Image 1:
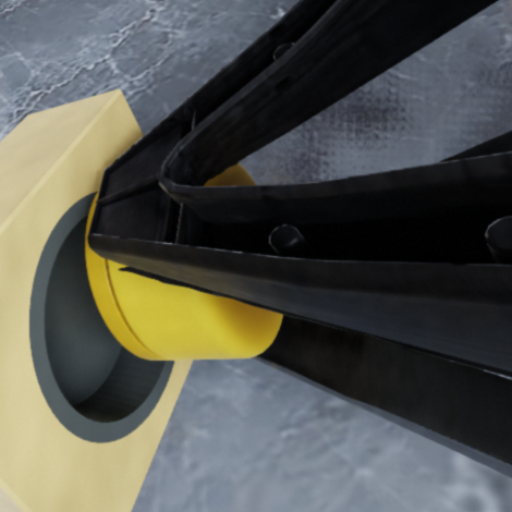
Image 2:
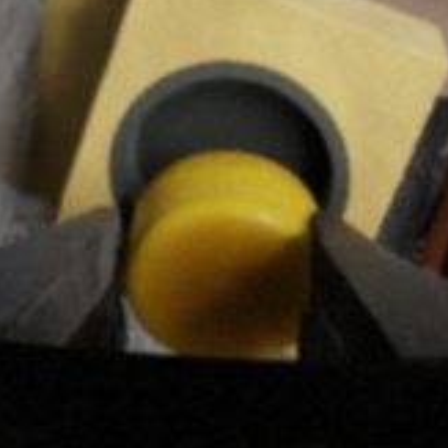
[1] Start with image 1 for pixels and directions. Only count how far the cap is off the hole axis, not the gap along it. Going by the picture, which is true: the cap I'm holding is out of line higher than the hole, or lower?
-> higher
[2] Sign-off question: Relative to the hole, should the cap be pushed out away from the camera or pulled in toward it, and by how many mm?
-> In toward the camera, 3.2 mm
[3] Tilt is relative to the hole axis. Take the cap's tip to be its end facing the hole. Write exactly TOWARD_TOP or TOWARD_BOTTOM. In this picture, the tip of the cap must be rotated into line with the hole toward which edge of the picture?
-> TOWARD_TOP
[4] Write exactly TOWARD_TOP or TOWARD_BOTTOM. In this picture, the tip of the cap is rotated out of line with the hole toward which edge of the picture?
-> TOWARD_BOTTOM
